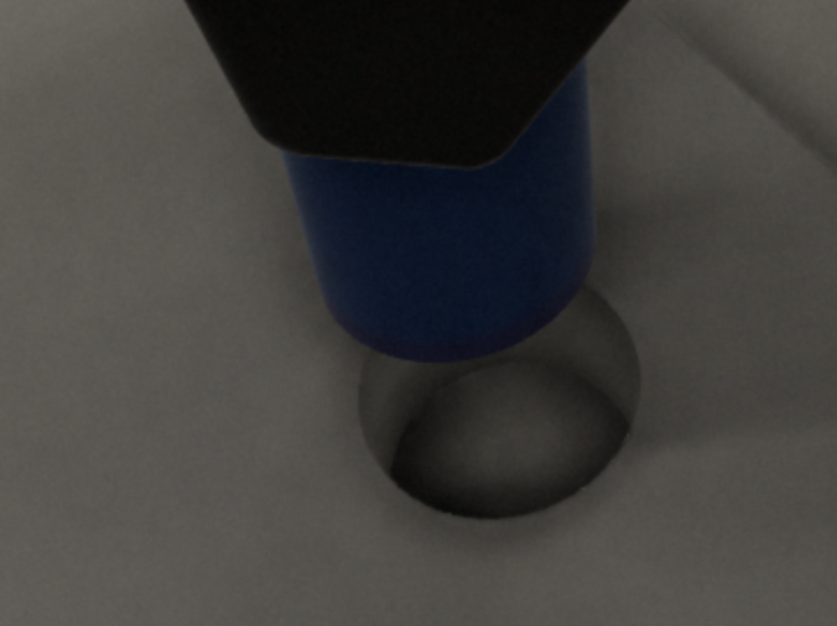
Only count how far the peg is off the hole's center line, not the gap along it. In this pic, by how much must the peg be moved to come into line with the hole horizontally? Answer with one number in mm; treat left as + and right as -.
-1 mm

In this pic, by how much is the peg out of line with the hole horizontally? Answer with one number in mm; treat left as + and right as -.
+1 mm

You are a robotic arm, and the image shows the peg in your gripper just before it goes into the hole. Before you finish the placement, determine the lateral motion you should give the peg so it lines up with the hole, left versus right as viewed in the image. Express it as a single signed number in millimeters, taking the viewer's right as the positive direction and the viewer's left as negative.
+1 mm

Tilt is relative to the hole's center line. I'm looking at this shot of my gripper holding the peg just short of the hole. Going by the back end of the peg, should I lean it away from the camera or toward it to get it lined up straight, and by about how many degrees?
Toward the camera, 9°

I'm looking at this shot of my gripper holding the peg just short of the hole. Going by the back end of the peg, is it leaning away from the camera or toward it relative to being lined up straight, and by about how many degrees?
Away from the camera, 9°

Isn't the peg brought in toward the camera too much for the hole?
No

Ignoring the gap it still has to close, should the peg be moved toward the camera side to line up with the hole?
Yes
